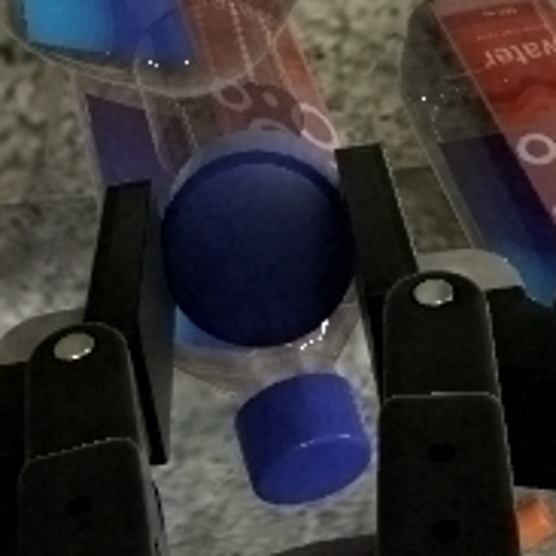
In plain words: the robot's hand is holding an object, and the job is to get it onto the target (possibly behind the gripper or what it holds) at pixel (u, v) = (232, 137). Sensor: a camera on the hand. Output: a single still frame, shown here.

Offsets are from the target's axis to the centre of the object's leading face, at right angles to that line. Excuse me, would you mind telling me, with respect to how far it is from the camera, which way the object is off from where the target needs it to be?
Too far from the camera

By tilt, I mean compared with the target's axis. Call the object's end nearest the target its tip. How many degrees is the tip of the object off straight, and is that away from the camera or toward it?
41°, away from the camera

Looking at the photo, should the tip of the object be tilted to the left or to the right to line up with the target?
To the left.
